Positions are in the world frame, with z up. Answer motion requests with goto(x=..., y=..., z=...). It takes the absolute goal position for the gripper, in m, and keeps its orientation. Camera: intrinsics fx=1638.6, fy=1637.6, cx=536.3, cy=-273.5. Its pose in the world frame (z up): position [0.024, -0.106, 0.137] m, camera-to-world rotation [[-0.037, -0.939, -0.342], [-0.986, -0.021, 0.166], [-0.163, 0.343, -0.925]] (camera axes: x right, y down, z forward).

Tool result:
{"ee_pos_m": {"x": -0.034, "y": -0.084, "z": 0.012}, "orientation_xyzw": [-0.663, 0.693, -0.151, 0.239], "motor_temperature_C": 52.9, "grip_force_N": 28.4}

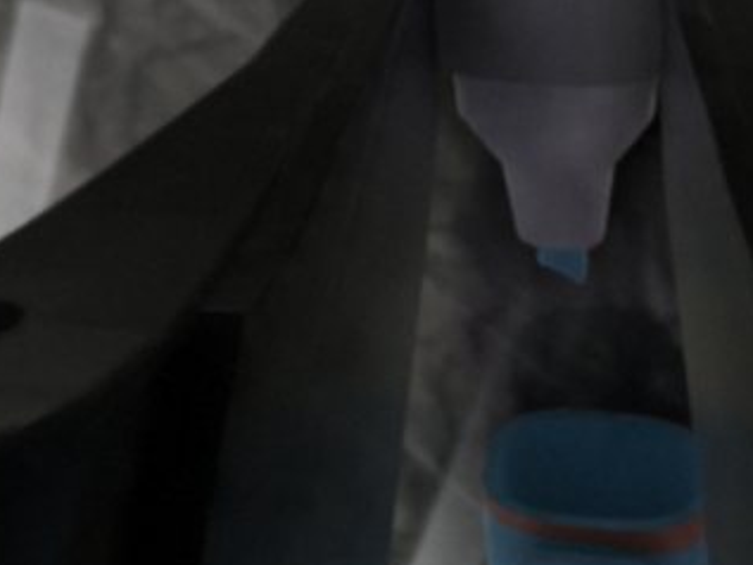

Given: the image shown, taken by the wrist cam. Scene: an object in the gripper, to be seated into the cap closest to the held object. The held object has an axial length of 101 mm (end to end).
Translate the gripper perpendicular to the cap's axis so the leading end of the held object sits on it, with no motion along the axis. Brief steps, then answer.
Now at {"x": -0.034, "y": -0.084, "z": 0.012}
Move by {"x": 0.000, "y": -0.002, "z": 0.003}
x: -0.034 + 0.000 = -0.034
y: -0.084 - 0.002 = -0.086
z: 0.012 + 0.003 = 0.015
Final answer: goto(x=-0.034, y=-0.086, z=0.015)
